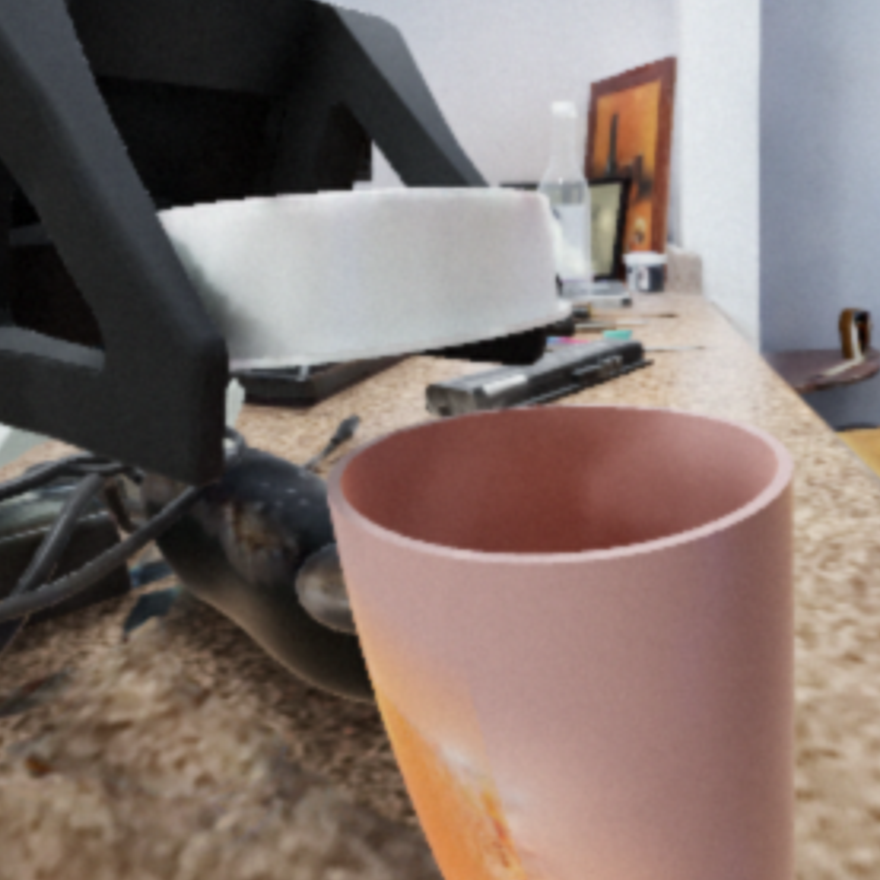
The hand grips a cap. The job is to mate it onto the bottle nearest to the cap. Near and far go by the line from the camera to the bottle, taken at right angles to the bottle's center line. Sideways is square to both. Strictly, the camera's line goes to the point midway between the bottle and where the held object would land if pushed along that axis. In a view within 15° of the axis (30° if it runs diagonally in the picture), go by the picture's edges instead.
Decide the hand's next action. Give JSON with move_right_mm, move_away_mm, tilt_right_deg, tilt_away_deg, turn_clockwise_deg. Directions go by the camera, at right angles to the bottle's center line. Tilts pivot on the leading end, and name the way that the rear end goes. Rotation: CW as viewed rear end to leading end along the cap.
{"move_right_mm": 23.9, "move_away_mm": -19.4, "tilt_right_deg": 4, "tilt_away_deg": -2, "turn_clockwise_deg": 0}
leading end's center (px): (343, 330)
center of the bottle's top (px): (558, 460)
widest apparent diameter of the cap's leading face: 457 px
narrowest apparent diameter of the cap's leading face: 46 px
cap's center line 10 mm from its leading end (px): (335, 249)
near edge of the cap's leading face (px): (304, 364)
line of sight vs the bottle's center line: 72°
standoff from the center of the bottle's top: 12.2 mm
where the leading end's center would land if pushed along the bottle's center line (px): (352, 426)
